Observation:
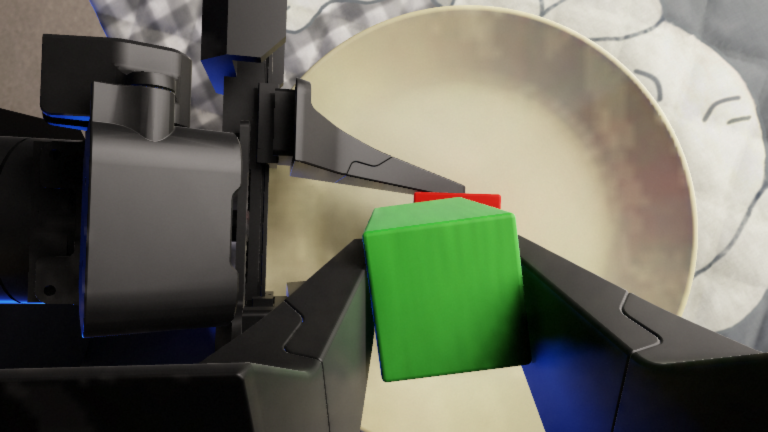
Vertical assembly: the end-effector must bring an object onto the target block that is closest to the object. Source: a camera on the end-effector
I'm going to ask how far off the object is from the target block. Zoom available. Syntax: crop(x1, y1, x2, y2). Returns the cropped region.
crop(300, 70, 560, 330)
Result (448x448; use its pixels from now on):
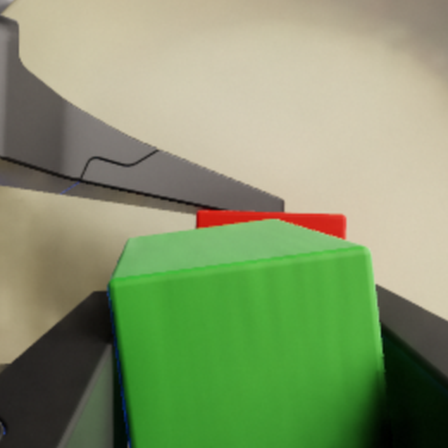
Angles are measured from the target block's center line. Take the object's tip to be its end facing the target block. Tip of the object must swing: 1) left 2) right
2
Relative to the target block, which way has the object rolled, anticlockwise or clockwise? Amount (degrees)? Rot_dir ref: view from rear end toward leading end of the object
9 deg anticlockwise
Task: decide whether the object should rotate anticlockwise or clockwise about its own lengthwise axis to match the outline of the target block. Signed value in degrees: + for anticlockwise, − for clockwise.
-9
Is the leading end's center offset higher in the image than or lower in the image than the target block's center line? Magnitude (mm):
2.1 mm lower
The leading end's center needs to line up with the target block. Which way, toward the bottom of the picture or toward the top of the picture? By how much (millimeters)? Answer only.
2.1 mm up
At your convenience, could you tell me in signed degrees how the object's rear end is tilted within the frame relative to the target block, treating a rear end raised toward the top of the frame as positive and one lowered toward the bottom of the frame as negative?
-5°
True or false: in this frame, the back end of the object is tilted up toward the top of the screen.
False
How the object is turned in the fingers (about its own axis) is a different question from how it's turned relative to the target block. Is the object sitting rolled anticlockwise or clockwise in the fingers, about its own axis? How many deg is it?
6 deg anticlockwise
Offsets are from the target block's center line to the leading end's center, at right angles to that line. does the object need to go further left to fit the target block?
no
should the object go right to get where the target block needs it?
yes
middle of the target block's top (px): (268, 287)
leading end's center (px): (211, 304)
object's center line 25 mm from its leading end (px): (222, 327)
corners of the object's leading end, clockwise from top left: (125, 237), (278, 217), (296, 370), (146, 389)
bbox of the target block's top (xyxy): [190, 209, 347, 366]
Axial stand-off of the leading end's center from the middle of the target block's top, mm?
Unclear from nearly end-on: about 16 to 35 mm. A side view would settle it.
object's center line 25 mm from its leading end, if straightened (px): (205, 313)
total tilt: 8 deg
